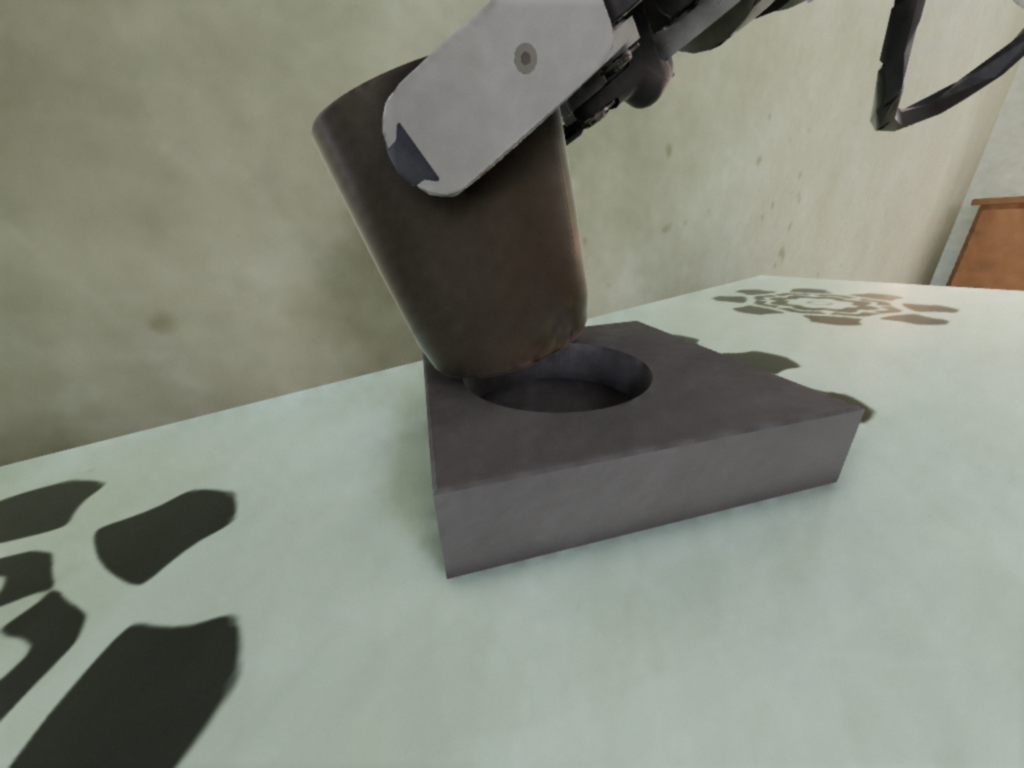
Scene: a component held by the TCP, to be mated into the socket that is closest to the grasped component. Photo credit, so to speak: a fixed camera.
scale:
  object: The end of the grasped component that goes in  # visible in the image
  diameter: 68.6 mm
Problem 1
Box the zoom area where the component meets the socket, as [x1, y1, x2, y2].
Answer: [360, 0, 870, 510]
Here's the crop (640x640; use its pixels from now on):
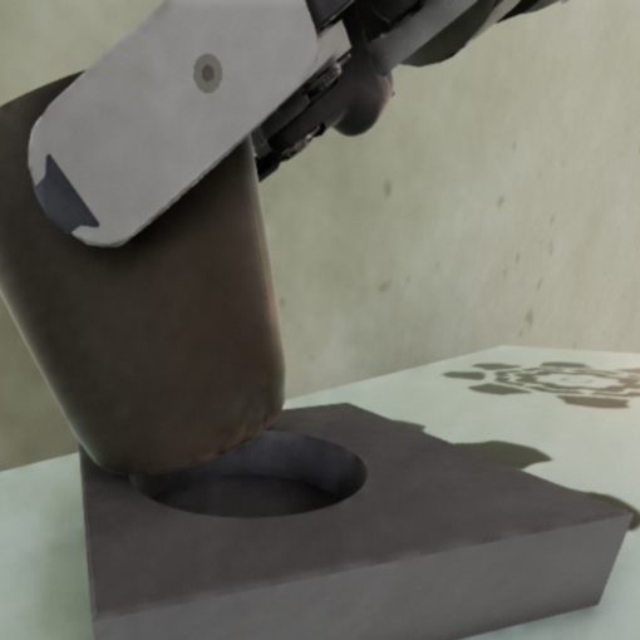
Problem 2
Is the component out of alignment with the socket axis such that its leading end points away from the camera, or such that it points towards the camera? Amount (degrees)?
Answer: away, 7°
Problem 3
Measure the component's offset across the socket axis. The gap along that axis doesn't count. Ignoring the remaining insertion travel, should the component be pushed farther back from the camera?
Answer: No.
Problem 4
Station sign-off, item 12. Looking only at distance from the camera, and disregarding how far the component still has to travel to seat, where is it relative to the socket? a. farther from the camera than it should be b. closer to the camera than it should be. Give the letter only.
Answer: a
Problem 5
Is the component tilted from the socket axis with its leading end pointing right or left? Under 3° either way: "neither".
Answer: right
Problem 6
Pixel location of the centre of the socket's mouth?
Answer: (244, 463)
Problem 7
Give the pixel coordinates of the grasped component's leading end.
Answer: (187, 424)
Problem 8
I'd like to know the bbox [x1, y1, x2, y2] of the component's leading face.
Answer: [94, 384, 285, 477]
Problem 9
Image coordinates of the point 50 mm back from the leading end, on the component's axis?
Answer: (133, 259)
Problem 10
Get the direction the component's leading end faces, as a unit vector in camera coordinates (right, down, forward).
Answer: [0.29, 0.83, 0.47]
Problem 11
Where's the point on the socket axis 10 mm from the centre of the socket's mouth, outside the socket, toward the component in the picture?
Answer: (244, 431)
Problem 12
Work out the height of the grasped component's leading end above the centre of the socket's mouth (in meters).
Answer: 0.0092 m
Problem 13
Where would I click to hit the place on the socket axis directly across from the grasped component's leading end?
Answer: (244, 434)
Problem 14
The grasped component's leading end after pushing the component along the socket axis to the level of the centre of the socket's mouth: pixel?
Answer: (188, 451)
